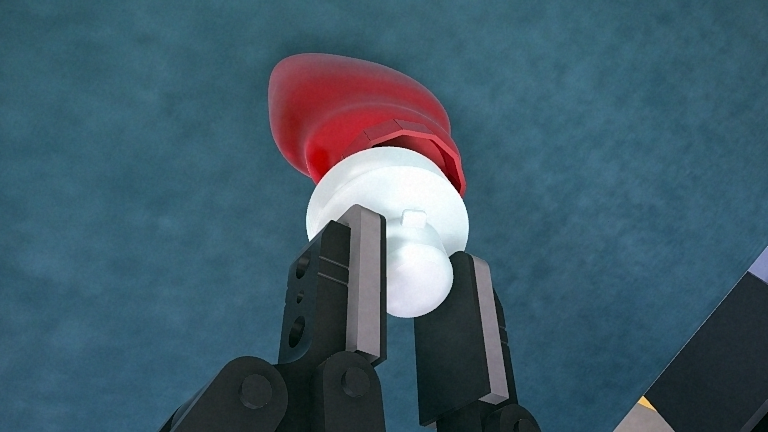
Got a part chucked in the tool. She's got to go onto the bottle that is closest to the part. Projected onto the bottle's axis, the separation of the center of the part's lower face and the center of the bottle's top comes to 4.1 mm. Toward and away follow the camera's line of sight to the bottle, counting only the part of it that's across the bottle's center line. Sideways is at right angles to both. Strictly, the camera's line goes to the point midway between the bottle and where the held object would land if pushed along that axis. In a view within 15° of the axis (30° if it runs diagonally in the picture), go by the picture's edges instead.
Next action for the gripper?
Swing the part's rear end 7 degrees toward the camera, pivoting on its leading end. Move the part 9 mm right and 1 mm toward the camera. Then push it straight on.
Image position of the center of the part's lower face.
x=380, y=215
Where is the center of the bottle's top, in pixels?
x=404, y=192
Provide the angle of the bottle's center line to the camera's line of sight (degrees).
24 degrees
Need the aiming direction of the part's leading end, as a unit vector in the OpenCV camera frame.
[-0.23, -0.46, 0.86]
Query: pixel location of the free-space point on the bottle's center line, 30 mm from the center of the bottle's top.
x=431, y=234
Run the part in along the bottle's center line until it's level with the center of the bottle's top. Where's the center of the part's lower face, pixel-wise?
x=378, y=210
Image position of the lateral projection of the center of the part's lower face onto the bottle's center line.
x=407, y=197
